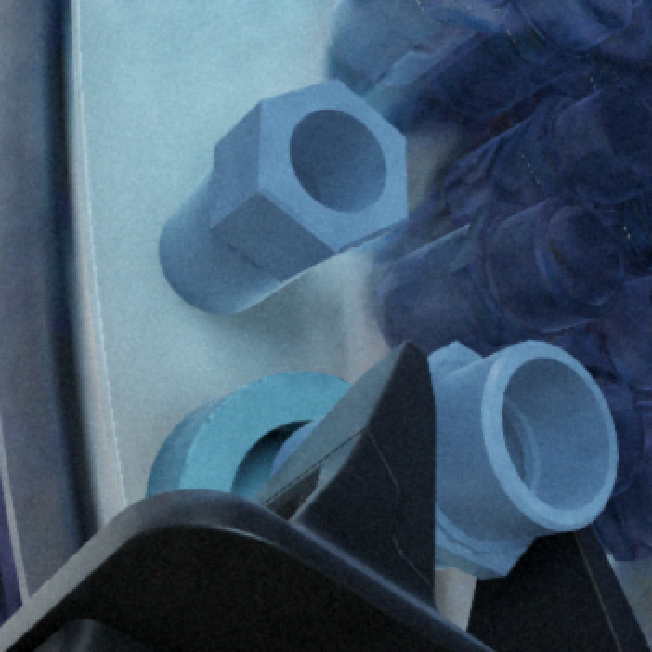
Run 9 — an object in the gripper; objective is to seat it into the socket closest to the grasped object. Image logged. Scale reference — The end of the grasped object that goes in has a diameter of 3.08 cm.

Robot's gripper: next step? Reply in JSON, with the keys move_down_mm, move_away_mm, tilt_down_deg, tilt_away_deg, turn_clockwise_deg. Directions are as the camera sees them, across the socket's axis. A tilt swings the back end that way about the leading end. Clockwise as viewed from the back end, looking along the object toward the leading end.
{"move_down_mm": 1.4, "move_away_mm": -3.3, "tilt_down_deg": 8, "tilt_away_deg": -3, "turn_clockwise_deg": 0}

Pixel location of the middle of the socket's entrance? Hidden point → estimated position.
[312, 508]

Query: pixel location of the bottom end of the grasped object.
[340, 499]

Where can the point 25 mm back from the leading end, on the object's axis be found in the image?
[420, 475]

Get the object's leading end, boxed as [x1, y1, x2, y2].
[266, 419, 407, 582]

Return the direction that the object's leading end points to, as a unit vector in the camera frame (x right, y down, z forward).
[-0.53, 0.19, 0.83]

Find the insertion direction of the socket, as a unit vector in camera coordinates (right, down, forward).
[-0.49, 0.06, 0.87]

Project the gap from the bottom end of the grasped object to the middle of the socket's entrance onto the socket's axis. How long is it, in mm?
5.5 mm

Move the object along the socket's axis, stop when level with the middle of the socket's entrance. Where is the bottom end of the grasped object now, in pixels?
[327, 500]

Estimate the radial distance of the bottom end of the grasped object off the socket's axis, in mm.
3.6
